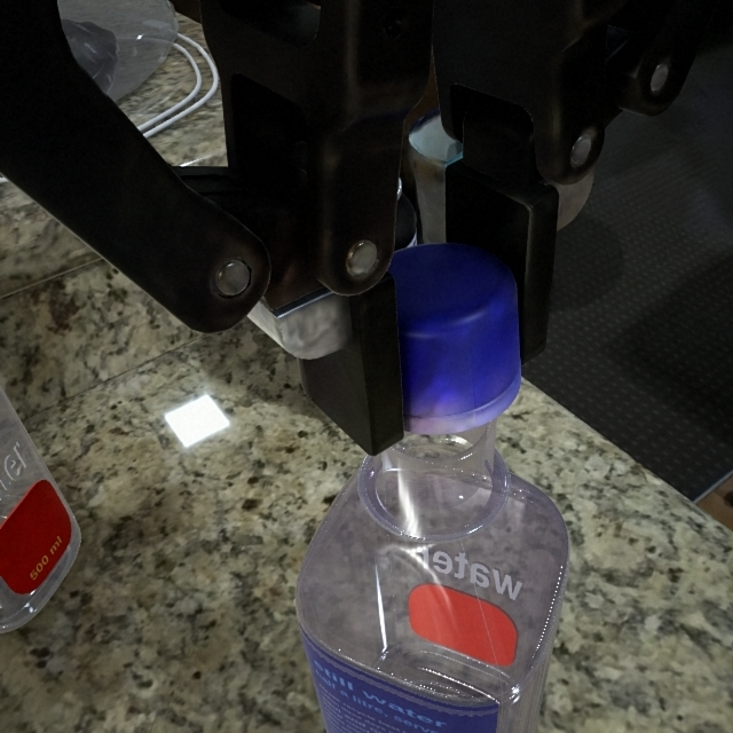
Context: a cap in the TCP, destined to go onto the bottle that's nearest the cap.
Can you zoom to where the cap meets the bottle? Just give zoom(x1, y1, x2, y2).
zoom(230, 210, 560, 540)
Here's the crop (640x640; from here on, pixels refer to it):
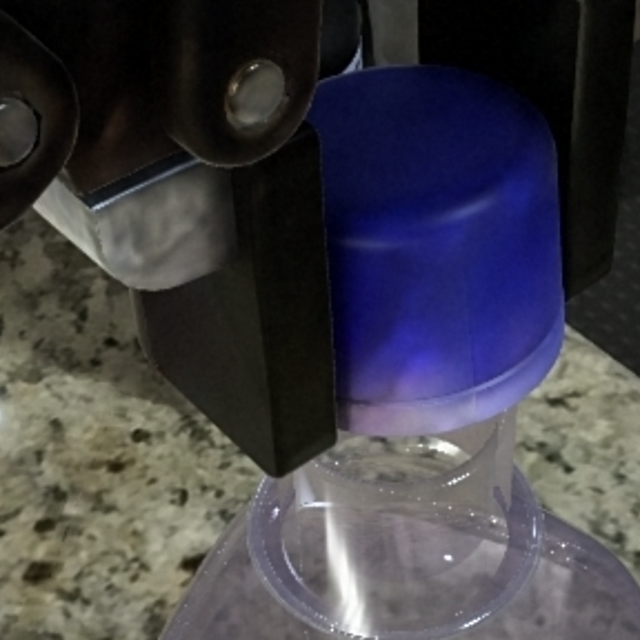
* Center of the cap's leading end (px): [408, 333]
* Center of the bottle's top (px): [392, 401]
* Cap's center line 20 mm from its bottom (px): [390, 165]
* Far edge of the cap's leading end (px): [408, 243]
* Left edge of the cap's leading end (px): [258, 343]
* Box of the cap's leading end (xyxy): [258, 243, 564, 439]
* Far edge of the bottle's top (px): [392, 317]
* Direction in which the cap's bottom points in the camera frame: [0.15, 0.78, 0.61]
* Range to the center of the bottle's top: 14.6 cm
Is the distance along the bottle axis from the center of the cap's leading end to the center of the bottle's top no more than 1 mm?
No
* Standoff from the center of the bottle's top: 7 mm
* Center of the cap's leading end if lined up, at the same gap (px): [392, 350]
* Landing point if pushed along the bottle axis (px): [408, 384]
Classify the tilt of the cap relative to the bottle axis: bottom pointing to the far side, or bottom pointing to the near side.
Near side
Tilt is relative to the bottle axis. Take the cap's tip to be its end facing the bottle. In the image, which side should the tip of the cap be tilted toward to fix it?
Left
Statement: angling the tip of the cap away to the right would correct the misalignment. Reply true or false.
false
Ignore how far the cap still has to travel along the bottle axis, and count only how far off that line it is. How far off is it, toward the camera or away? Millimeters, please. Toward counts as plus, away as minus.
-3 mm
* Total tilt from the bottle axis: 6°
